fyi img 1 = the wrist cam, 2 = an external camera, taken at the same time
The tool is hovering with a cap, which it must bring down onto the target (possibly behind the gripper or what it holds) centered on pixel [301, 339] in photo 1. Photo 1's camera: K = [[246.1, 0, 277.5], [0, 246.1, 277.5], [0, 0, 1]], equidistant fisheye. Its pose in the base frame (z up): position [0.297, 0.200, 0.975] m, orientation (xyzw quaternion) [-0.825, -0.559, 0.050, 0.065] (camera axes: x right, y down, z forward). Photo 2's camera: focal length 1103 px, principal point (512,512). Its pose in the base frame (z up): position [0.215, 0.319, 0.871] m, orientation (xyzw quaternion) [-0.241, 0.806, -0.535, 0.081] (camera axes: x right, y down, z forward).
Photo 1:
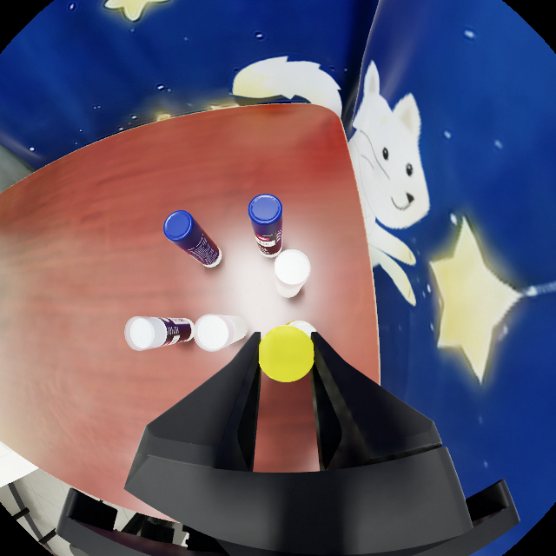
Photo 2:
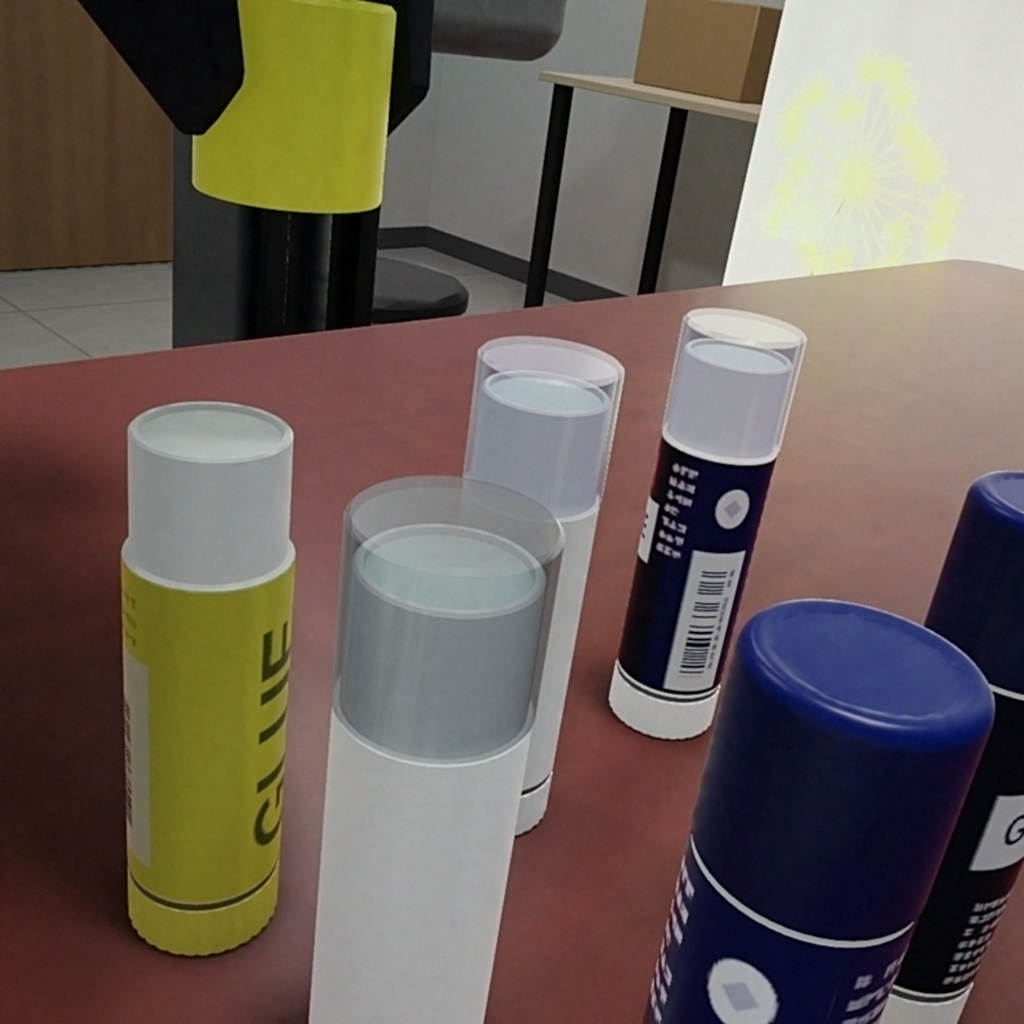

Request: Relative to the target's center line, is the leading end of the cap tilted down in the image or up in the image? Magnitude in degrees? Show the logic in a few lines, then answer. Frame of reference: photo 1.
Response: Leading end at (285,348)
20 mm back along its center line: (286,353)
If it were straight, that would be at (286,353)
The difference has a component of 0.2 px up in the image
At about 2.16 px/mm, that's 0.2 / 2.16 = 0.1 mm
Its rear end leans asin(0.1 / 20) = 0° that way
Answer: 0°
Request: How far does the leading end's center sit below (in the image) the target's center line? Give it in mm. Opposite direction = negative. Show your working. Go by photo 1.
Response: Leading end at (285,348), target at (301,339)
Gap along the axis ≈ 32.0 mm
Pushed straight on, it lands at (284,342)
Its miss has a component of 3.0 px down in the image
Scale that way ≈ 1.49 px/mm
Offset = 3.0 / 1.49 = 2.0 mm
Answer: +2.0
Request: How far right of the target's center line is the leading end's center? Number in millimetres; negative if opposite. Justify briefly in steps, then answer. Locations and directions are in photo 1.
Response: Leading end at (285,348), target at (301,339)
Gap along the axis ≈ 32.0 mm
Pushed straight on, it lands at (284,342)
Its miss has a component of 17.5 px left
Scale that way ≈ 1.51 px/mm
Offset = 17.5 / 1.51 = 11.6 mm
Answer: -11.6
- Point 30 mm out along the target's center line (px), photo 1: (306,343)
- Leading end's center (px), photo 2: (288,192)
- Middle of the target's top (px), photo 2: (212,428)
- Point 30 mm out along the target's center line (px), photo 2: (215,212)
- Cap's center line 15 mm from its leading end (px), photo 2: (293,75)
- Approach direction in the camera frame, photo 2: [-0.13, 0.90, 0.42]
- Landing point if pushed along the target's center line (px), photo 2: (278,413)
